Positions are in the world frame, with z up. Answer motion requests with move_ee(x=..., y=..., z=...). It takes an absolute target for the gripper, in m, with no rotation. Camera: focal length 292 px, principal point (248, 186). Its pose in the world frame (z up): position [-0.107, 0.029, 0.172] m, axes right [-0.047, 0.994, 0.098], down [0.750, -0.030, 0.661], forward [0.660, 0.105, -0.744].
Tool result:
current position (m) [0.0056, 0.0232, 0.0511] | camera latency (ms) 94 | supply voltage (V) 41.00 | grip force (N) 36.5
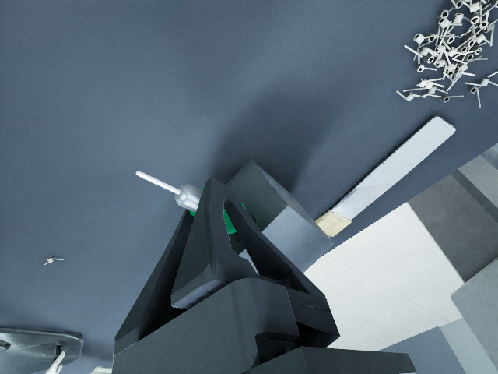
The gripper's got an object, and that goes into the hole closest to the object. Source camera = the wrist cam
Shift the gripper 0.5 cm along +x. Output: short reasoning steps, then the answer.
Now at [0.0056, 0.0232, 0.0511]
Move by [0.0050, 0.0000, 0.0000]
x: 0.0056 + 0.0050 = 0.0106
y: 0.0232 + 0.0000 = 0.0232
z: 0.0511 + 0.0000 = 0.0511
Final answer: move_ee(x=0.0106, y=0.0232, z=0.0511)
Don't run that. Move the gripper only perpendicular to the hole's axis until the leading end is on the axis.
move_ee(x=0.0074, y=0.0214, z=0.0504)
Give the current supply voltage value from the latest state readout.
41.00 V
